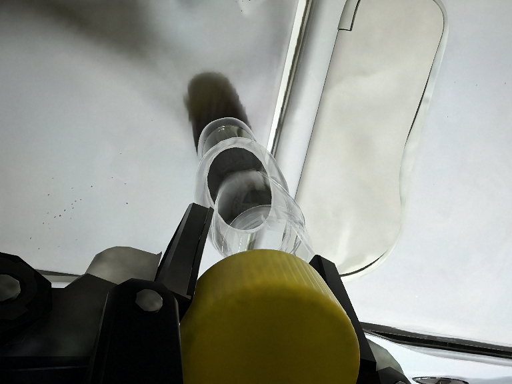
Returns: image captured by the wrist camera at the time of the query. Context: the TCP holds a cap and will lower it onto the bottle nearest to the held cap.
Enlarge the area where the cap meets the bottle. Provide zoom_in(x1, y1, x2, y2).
zoom_in(100, 94, 390, 384)
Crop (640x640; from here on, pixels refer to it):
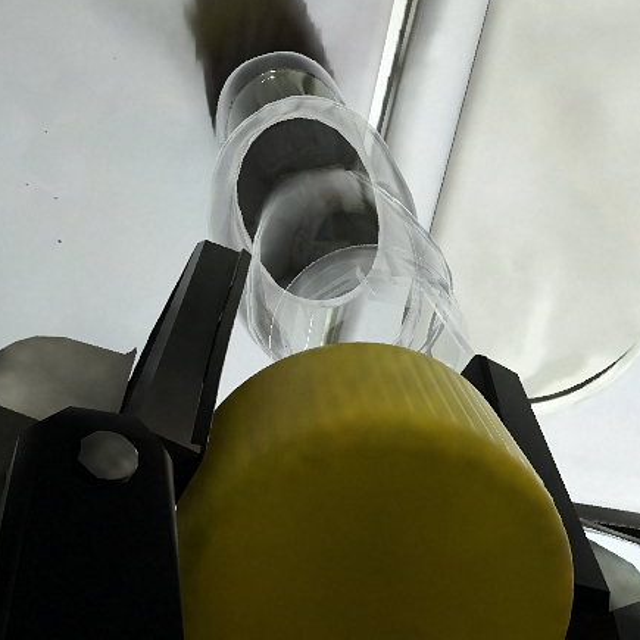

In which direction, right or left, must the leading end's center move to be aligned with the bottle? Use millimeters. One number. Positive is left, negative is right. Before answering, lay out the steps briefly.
Leading end at [350, 500], bottle at [387, 385]
Gap along the axis ≈ 30.5 mm
Pushed straight on, it lands at [322, 376]
Its miss has a component of 59.0 px left
Scale that way ≈ 6.86 px/mm
Offset = 59.0 / 6.86 = 8.6 mm
Answer: -8.6

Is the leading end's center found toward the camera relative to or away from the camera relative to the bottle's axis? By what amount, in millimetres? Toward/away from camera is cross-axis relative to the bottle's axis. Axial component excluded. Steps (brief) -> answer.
Leading end at [350, 500], bottle at [387, 385]
Gap along the axis ≈ 30.5 mm
Pushed straight on, it lands at [322, 376]
Its miss has a component of 29.3 px toward the camera
Scale that way ≈ 6.32 px/mm
Offset = 29.3 / 6.32 = 4.6 mm
Answer: 4.6 mm toward

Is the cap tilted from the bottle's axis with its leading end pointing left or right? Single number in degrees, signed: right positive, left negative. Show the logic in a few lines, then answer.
Leading end at [350, 500]
10 mm back along its center line: [366, 565]
If it were straight, that would be at [365, 566]
The difference has a component of 0.8 px right
At about 11.26 px/mm, that's 0.8 / 11.26 = 0.1 mm
Its back end leans asin(0.1 / 10) = 1° that way, so its leading end points left
Answer: -1

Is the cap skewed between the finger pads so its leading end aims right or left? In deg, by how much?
1 degree right

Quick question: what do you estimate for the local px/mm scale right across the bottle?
6.8

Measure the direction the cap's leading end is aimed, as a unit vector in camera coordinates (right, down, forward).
[-0.13, -0.20, 0.97]

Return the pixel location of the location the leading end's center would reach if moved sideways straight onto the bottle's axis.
[440, 509]

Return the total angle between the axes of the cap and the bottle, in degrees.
0
